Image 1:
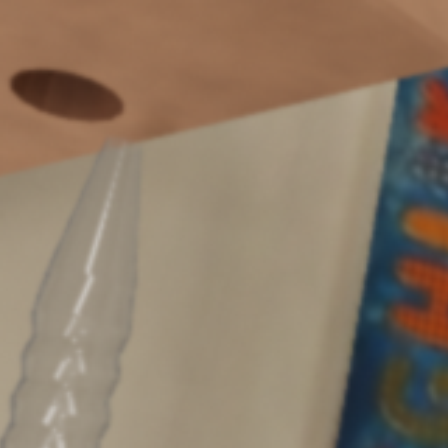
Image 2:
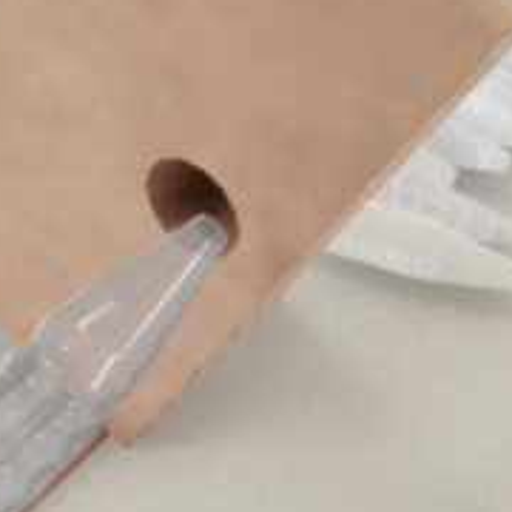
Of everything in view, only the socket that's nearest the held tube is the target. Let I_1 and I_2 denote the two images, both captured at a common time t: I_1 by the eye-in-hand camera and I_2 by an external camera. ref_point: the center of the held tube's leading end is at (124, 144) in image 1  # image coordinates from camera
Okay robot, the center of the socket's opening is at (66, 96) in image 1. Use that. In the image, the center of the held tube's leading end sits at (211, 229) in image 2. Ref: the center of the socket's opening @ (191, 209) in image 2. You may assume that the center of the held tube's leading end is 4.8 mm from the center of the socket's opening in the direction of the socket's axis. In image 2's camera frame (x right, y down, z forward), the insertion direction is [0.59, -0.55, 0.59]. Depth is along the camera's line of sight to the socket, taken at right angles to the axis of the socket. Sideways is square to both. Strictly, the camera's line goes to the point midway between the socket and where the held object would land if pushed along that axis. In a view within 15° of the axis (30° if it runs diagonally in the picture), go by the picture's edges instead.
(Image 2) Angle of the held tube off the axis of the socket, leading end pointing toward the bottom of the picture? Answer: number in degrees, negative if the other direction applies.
-4

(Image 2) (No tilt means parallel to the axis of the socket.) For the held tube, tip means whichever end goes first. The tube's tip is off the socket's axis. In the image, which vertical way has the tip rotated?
Up

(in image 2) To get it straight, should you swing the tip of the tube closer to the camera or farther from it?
farther

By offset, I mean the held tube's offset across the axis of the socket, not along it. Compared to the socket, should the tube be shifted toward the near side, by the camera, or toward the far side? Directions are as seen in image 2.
Toward the far side, 6.8 mm.

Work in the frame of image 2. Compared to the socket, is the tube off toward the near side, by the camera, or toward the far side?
Toward the near side, 6.8 mm.
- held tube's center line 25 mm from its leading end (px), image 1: (63, 399)
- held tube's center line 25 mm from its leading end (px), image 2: (27, 418)
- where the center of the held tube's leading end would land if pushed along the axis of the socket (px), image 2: (242, 202)
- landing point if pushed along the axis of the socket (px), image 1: (134, 99)

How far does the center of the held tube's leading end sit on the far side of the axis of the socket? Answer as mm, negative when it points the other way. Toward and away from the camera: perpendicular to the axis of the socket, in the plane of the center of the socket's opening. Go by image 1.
-3.2

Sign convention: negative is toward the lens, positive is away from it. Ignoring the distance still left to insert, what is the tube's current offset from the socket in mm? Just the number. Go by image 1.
-3.2
